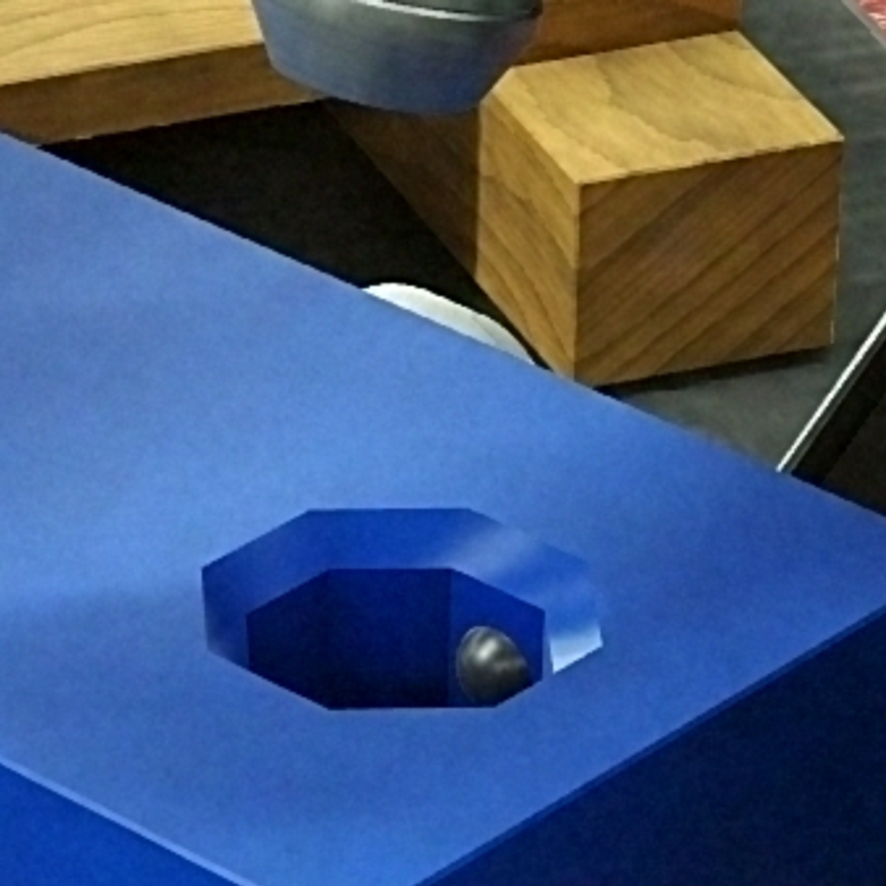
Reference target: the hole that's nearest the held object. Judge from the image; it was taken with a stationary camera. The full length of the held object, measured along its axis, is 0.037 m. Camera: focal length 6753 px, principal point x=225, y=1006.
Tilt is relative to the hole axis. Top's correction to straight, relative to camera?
14° toward the camera.
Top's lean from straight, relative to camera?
14° away from the camera.
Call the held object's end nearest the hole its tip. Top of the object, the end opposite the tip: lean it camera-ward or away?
Camera-ward
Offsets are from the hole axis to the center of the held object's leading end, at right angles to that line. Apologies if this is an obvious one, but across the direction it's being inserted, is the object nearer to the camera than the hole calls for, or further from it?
nearer
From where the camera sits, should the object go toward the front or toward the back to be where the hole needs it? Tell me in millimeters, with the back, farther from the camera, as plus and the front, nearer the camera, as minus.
+1.8 mm
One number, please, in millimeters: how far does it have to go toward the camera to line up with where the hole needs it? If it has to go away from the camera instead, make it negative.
-1.8 mm
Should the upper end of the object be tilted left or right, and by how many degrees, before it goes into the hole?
Left, 10 degrees
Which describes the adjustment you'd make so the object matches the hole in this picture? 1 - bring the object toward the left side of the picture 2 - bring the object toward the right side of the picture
2
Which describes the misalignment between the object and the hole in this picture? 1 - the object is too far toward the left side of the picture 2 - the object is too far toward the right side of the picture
1
